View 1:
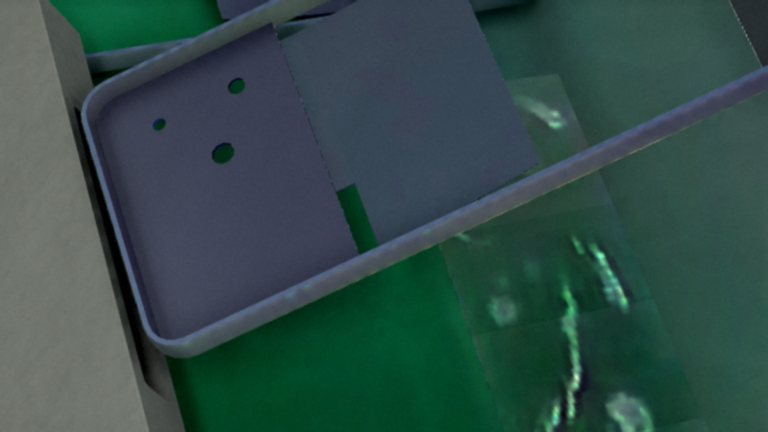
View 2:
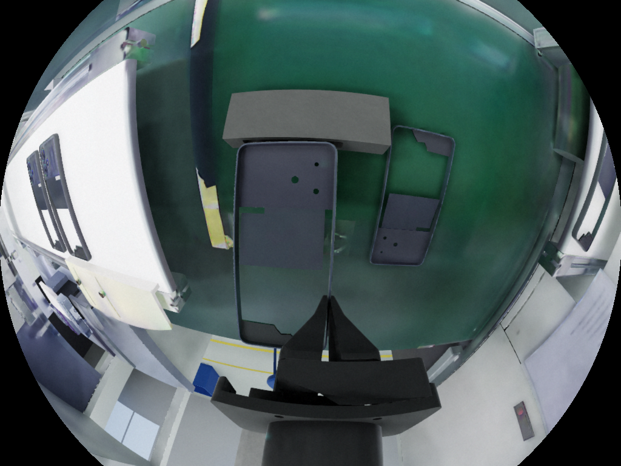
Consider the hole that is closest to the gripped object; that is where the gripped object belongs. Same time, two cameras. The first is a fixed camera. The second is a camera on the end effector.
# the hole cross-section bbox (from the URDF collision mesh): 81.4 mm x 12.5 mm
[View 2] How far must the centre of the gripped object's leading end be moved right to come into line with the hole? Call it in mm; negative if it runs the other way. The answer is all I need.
4.1
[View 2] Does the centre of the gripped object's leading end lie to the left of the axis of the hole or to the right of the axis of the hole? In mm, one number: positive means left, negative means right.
4.1
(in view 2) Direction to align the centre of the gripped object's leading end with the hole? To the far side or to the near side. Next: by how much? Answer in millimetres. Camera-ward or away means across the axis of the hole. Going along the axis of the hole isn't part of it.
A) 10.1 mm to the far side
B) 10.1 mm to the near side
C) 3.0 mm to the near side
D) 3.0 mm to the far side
A
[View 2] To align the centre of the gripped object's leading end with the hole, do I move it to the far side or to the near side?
Far side
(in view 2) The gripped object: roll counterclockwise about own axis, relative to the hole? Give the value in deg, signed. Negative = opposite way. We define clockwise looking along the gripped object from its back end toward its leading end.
1
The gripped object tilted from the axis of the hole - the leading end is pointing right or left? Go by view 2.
Left
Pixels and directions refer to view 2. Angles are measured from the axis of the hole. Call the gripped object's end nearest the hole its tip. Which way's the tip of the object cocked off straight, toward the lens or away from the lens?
Toward
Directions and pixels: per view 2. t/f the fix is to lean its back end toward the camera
true
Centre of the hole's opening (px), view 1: (119, 248)
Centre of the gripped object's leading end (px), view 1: (116, 228)
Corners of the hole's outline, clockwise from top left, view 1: (72, 103), (97, 128), (170, 404), (144, 382)
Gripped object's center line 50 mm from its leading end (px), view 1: (311, 133)
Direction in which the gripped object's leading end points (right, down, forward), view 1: [-0.90, 0.43, 0.12]
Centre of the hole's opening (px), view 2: (291, 142)
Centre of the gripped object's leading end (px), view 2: (286, 142)
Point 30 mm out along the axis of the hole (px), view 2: (288, 178)
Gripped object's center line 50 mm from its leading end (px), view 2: (282, 207)
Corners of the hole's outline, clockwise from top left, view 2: (241, 140), (343, 142), (341, 148), (246, 145)
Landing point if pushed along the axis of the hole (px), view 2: (287, 137)
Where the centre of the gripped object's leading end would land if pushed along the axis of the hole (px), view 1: (100, 236)
